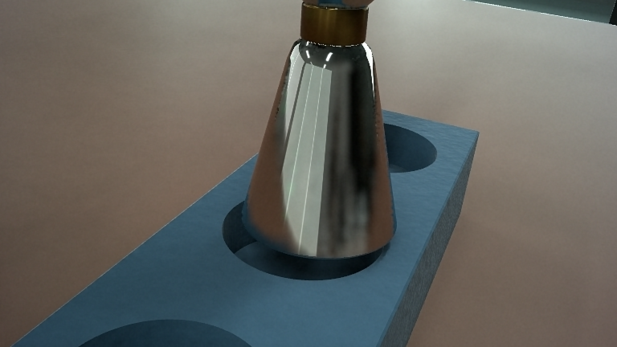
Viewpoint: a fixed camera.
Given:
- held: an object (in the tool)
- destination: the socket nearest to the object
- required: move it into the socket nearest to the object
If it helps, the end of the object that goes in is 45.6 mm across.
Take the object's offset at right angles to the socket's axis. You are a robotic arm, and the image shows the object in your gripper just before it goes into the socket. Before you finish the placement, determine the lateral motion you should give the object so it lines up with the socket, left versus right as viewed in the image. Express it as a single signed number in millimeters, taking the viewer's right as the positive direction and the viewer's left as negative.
-4 mm
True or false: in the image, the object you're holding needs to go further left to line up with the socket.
True
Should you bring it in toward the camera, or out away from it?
In toward the camera
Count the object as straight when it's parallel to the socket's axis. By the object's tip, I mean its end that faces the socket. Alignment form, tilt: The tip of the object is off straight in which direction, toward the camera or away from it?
The tip is off straight by 3° toward the camera.
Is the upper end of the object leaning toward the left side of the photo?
Yes
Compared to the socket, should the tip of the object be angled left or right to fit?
Left.
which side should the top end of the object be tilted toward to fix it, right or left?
right
